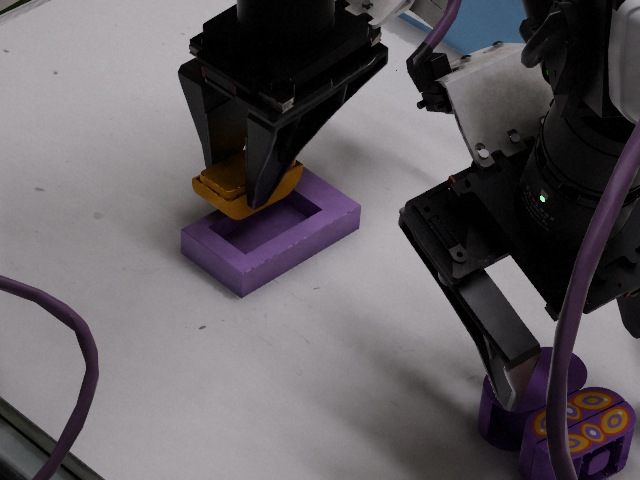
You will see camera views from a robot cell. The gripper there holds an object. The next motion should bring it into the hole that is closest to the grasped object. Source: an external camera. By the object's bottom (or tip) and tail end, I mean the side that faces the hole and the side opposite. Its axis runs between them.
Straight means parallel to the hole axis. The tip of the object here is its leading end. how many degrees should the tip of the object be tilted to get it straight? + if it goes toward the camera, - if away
-2°
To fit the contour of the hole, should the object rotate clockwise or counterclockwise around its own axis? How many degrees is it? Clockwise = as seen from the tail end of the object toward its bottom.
0 degrees
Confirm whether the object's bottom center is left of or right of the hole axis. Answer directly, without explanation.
Left
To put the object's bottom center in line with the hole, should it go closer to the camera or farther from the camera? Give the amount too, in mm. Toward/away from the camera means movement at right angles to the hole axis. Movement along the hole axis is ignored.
19.0 mm closer
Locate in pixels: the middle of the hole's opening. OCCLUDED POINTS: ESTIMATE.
(265, 218)
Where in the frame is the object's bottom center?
(246, 196)
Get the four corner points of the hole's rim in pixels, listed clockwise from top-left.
(207, 227), (285, 183), (322, 209), (245, 254)
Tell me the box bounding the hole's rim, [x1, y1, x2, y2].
[207, 183, 322, 254]
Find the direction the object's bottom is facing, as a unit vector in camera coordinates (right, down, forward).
[-0.09, 0.79, 0.61]
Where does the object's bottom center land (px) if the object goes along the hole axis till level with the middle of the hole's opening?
(246, 197)
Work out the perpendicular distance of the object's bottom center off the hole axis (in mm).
22.8
